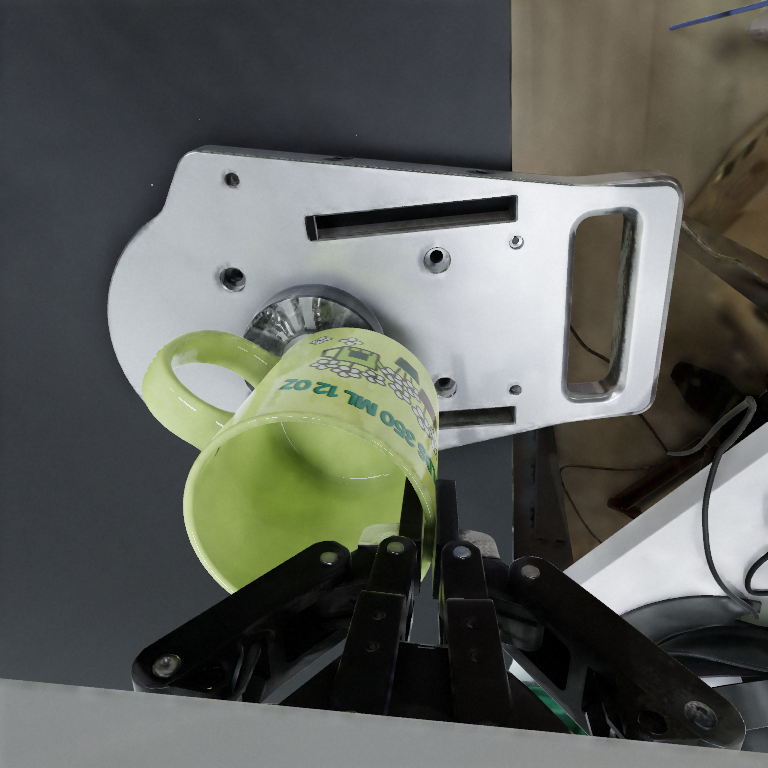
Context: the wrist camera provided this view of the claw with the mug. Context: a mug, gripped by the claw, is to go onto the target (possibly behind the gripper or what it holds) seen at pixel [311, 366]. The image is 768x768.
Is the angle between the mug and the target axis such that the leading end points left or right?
Right

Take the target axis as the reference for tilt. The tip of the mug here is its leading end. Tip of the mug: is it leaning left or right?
Right.

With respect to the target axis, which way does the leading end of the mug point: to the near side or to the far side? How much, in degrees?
6° to the far side

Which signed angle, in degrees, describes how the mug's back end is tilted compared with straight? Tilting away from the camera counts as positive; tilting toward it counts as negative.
-6°

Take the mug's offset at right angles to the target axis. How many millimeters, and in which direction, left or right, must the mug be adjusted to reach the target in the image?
23.9 mm, left

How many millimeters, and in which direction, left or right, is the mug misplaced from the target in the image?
23.9 mm, right

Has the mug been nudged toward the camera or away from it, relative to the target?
Away from it
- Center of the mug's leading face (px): (352, 409)
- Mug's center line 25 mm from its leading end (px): (343, 432)
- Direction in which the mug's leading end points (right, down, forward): [0.11, -0.38, 0.92]
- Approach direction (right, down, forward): [0.03, -0.49, 0.87]
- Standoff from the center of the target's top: 10.5 mm
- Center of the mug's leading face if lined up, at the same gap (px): (308, 377)
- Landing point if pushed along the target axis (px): (354, 398)
